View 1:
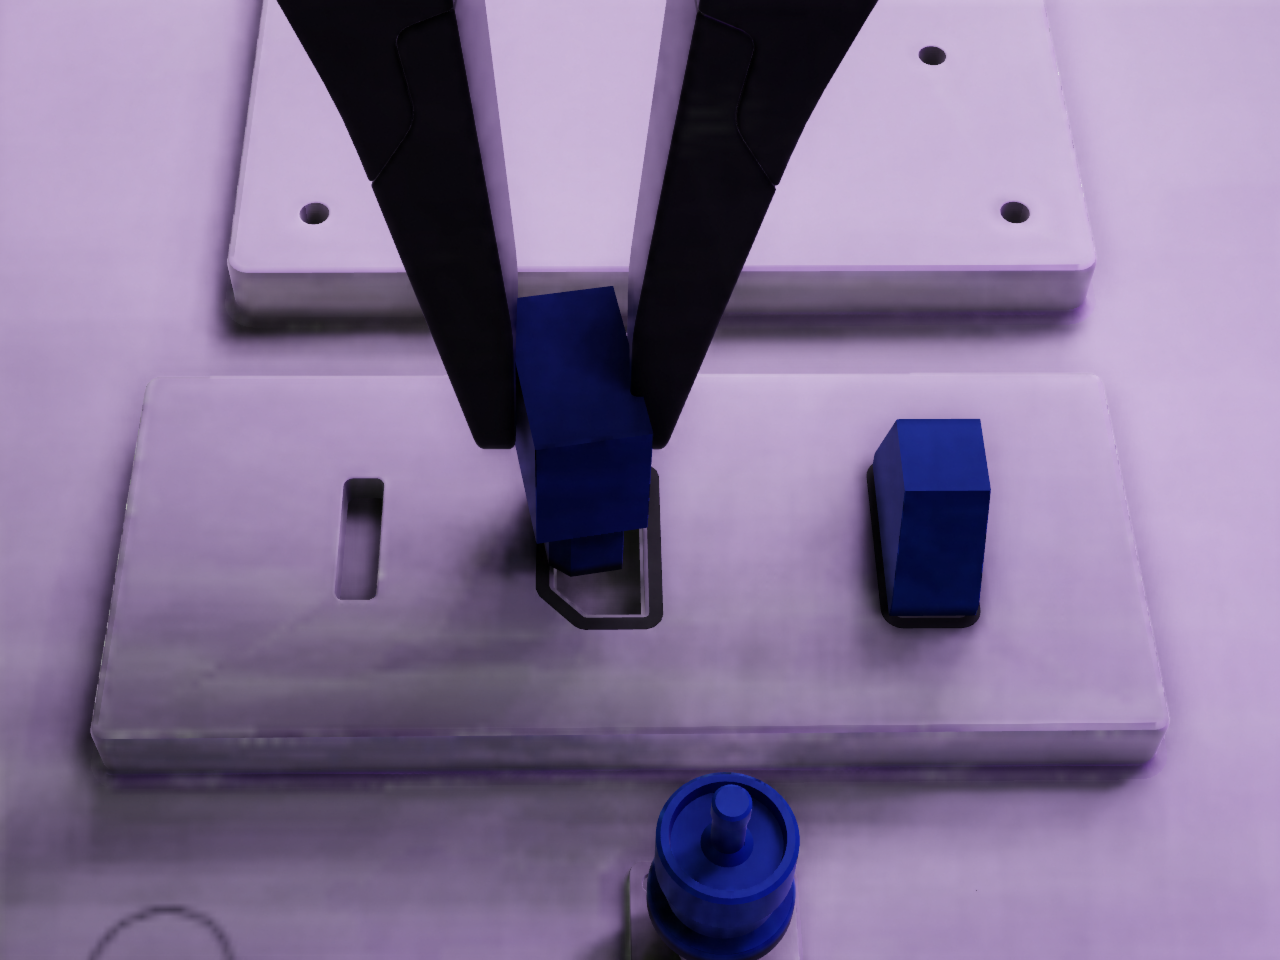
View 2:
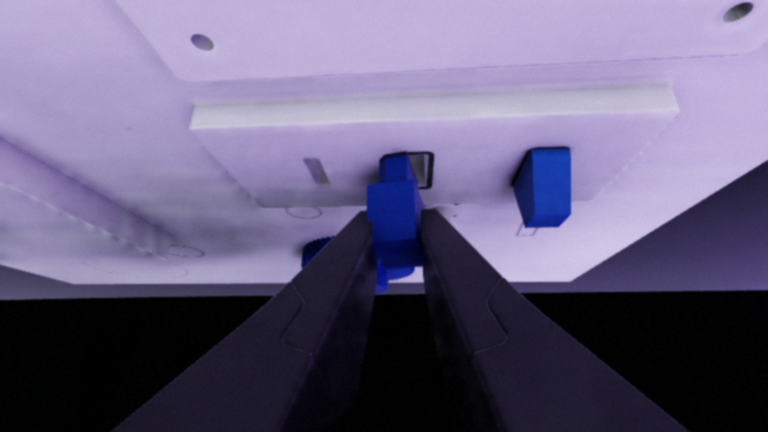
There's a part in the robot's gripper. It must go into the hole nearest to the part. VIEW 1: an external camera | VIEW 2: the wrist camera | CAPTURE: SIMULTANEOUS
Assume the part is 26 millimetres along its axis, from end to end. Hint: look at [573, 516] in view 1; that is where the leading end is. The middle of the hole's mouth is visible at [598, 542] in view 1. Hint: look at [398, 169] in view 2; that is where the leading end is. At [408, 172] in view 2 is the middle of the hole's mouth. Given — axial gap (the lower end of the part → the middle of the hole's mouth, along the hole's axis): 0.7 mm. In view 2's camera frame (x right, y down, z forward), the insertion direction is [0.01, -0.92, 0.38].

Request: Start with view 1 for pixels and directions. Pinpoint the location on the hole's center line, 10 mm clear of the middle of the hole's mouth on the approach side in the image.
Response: [598, 492]
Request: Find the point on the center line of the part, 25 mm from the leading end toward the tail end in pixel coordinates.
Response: [575, 371]
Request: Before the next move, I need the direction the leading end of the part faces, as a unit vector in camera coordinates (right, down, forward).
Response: [-0.03, 0.62, 0.78]
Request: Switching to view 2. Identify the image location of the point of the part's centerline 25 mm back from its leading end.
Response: [400, 251]
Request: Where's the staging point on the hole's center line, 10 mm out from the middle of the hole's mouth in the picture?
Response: [409, 203]
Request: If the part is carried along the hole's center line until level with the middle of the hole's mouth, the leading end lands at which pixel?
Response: [398, 167]
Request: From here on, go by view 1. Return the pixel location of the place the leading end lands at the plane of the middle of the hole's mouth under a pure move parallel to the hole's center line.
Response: [573, 519]
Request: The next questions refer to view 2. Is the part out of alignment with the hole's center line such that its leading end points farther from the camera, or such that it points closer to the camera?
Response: farther
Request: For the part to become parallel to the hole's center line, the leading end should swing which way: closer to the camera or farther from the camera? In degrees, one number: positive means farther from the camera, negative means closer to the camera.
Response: -3
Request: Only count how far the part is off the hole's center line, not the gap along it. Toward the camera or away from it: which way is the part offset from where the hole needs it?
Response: Toward
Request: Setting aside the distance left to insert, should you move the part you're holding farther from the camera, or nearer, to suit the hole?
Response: Farther
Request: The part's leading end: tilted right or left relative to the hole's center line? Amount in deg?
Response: left, 1 deg
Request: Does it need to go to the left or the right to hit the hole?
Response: right
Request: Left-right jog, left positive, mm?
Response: -2.9 mm
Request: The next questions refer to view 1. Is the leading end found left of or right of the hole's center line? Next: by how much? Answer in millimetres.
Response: left, 2.8 mm
